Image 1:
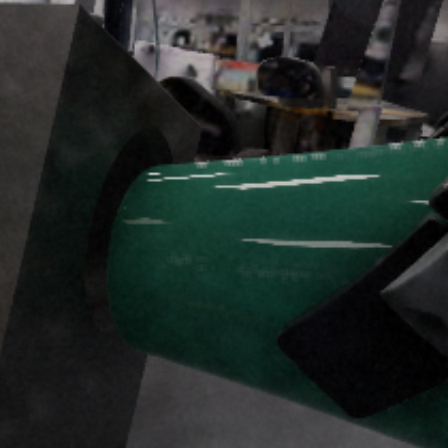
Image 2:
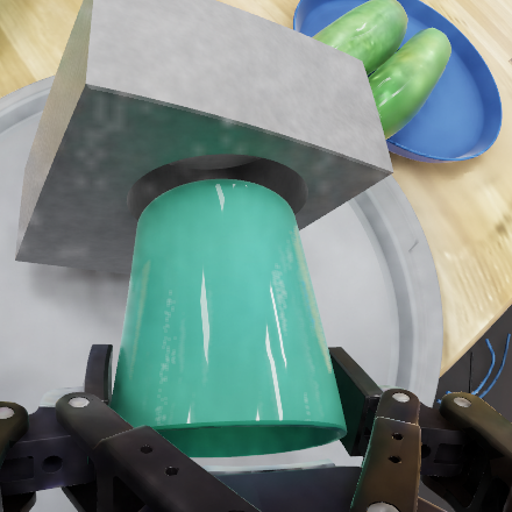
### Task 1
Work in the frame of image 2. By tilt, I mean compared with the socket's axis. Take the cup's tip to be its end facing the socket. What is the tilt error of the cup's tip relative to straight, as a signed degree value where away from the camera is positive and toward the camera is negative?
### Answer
+8°
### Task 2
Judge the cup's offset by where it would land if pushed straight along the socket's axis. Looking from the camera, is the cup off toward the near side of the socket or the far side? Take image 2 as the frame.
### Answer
Far side
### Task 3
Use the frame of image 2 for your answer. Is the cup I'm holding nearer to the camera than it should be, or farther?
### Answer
It's farther than it should be.
